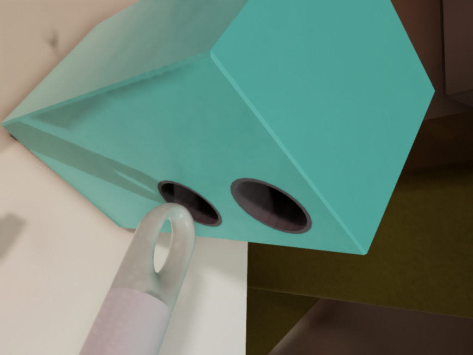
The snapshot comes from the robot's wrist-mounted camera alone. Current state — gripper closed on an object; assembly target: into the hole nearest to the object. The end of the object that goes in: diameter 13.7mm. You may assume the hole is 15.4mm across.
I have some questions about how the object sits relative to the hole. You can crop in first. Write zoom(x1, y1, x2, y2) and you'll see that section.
zoom(80, 130, 300, 350)
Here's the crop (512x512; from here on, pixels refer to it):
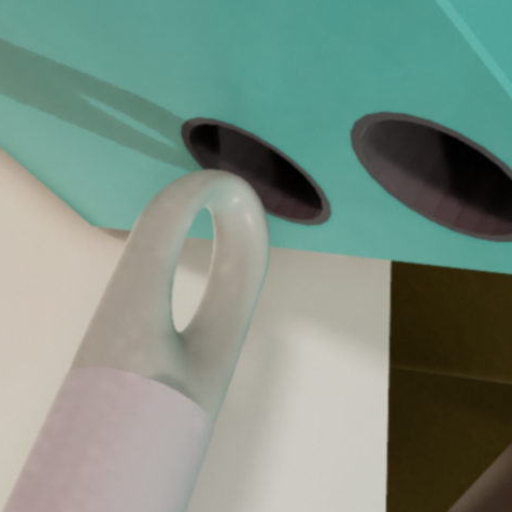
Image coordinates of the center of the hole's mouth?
[255, 173]
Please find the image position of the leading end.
[229, 181]
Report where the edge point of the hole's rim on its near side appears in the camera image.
[271, 149]
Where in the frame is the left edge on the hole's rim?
[189, 130]
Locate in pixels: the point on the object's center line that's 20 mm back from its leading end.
[158, 359]
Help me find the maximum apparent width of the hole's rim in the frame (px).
155
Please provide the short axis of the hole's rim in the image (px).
55
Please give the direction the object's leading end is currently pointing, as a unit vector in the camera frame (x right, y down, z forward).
[0.23, -0.74, 0.63]
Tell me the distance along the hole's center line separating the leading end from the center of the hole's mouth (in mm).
2.0
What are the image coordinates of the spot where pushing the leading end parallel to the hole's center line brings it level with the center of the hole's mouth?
[239, 165]
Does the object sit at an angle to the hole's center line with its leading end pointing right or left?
left
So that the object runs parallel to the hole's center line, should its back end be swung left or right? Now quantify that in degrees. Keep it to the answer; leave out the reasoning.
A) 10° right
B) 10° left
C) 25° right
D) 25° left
B
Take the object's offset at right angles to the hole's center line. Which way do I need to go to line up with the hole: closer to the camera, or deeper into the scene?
Closer to the camera.
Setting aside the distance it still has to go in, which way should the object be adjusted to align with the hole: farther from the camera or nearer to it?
Nearer
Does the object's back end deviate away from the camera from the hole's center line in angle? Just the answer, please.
no
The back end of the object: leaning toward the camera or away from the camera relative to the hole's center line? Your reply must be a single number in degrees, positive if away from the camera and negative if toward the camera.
-14
